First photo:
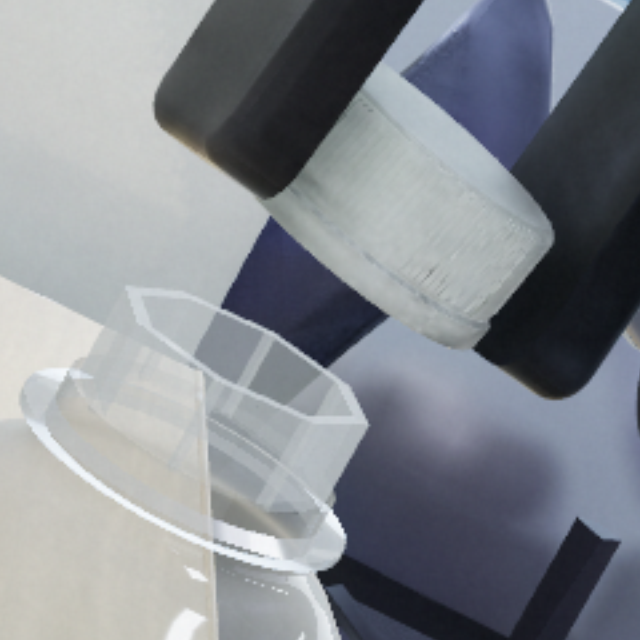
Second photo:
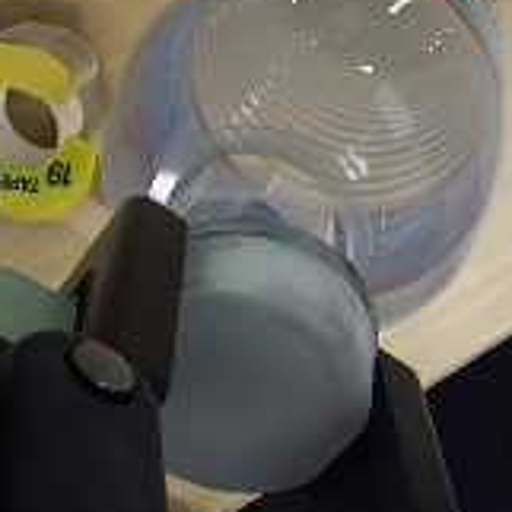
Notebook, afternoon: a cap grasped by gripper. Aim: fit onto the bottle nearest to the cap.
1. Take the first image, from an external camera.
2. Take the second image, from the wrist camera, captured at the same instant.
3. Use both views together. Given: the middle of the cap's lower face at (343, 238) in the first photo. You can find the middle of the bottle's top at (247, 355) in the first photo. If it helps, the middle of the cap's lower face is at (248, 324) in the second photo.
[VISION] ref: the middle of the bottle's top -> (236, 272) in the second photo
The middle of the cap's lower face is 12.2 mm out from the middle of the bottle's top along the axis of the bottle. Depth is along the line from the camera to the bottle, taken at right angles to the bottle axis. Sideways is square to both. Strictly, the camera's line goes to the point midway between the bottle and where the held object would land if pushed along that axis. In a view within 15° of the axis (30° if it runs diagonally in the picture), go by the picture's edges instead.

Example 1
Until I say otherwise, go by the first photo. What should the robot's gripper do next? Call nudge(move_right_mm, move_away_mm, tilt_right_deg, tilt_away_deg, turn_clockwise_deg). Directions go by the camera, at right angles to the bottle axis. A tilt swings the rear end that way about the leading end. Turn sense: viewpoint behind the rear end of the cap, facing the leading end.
nudge(-2.3, -3.5, -12, 0, 0)

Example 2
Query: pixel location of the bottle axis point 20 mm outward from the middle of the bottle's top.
(359, 152)

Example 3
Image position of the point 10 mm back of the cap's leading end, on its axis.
(419, 150)

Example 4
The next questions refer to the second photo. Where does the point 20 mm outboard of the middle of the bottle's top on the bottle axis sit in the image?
(193, 353)

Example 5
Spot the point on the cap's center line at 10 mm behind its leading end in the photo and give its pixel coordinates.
(237, 384)

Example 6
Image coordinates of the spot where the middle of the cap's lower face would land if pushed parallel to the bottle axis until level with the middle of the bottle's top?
(269, 277)

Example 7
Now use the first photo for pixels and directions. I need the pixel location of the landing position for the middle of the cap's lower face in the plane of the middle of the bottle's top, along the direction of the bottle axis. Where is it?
(276, 359)

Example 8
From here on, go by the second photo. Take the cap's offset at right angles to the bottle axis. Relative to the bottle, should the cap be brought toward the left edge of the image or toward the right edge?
It should be brought toward the left edge.

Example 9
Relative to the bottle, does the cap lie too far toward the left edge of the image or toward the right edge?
It lies too far toward the right edge.
